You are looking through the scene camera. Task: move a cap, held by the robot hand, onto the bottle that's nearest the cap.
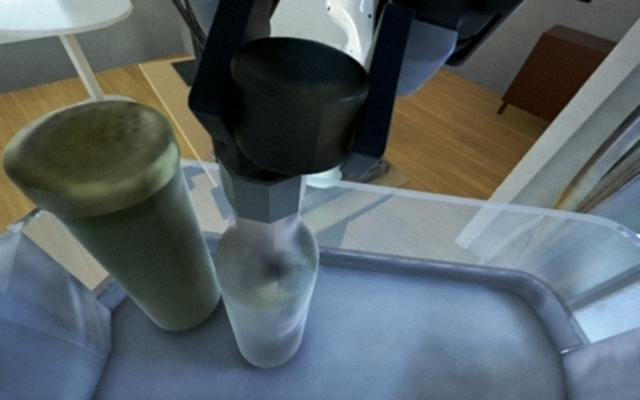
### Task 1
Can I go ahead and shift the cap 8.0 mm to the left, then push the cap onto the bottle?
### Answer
Not yet. Tilt the cap's tail end 3° to the left, pivoting on its bottom. Then make that move, and guide it straight on.
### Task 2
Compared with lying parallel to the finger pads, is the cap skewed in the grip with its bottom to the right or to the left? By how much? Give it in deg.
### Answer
right, 1°
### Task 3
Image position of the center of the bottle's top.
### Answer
(265, 153)
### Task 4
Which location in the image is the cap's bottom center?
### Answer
(294, 137)
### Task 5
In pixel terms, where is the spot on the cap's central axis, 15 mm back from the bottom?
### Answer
(302, 84)
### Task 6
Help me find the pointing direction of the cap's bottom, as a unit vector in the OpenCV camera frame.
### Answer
[-0.18, 0.65, 0.74]
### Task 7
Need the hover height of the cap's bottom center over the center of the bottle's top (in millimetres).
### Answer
6.5 mm
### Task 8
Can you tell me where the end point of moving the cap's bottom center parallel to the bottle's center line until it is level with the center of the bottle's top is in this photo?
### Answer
(293, 155)
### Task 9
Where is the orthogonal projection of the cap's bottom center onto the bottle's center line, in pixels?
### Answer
(264, 134)
